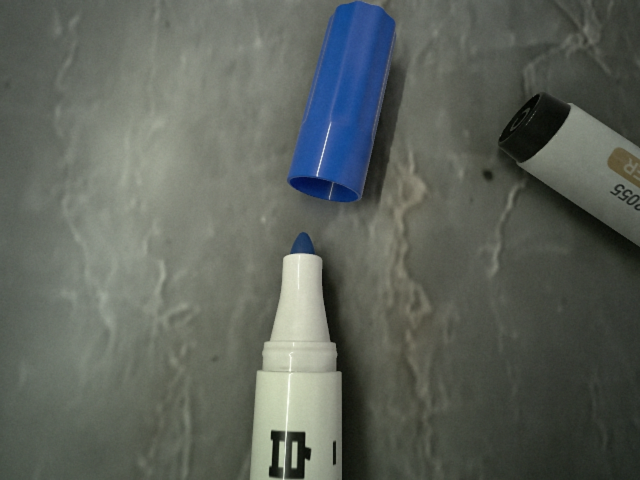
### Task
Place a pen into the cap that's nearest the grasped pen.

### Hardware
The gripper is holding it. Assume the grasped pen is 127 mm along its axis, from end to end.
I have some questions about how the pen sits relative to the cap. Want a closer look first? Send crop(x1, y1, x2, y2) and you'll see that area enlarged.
crop(140, 170, 420, 450)
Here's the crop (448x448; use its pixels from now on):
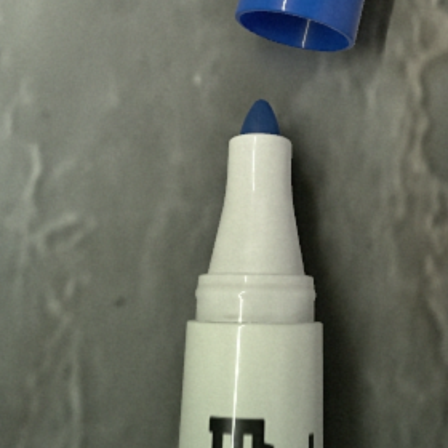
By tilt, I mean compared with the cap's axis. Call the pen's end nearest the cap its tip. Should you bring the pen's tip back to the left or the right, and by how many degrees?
The right, 12°
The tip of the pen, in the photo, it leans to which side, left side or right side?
left
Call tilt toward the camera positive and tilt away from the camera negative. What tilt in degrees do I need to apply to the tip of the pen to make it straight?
+10°
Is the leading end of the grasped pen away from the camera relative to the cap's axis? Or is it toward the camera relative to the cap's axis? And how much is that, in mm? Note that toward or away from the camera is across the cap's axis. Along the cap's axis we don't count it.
0 mm
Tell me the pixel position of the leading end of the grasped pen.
(261, 99)
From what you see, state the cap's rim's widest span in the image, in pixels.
106
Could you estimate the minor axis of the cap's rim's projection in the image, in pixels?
28
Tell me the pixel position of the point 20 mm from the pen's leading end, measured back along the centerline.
(256, 283)
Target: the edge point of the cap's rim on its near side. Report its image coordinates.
(298, 17)
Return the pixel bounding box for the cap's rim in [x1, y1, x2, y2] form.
[242, 12, 346, 49]
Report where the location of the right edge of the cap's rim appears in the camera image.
(346, 45)
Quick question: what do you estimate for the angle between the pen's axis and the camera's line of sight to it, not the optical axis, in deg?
71
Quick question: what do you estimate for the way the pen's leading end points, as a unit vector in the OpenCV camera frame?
[0.02, -0.95, 0.30]
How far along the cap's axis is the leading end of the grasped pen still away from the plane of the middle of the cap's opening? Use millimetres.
8 mm
